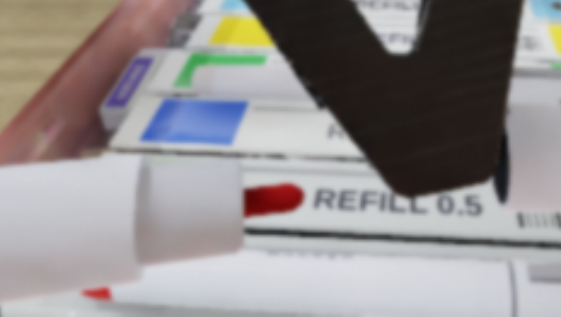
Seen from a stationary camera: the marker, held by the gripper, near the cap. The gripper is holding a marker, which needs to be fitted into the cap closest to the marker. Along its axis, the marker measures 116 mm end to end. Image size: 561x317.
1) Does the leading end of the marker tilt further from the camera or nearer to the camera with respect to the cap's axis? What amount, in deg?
14° further
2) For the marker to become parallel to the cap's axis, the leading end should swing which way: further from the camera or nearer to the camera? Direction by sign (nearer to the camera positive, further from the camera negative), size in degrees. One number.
14
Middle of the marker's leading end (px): [304, 195]
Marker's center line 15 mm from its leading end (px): [171, 211]
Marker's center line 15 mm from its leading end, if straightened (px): [178, 194]
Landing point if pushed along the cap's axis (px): [506, 197]
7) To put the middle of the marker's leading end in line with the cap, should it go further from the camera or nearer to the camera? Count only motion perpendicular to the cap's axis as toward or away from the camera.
Further
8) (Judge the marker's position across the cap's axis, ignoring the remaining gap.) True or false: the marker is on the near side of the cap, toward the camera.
True
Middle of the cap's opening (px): [499, 155]
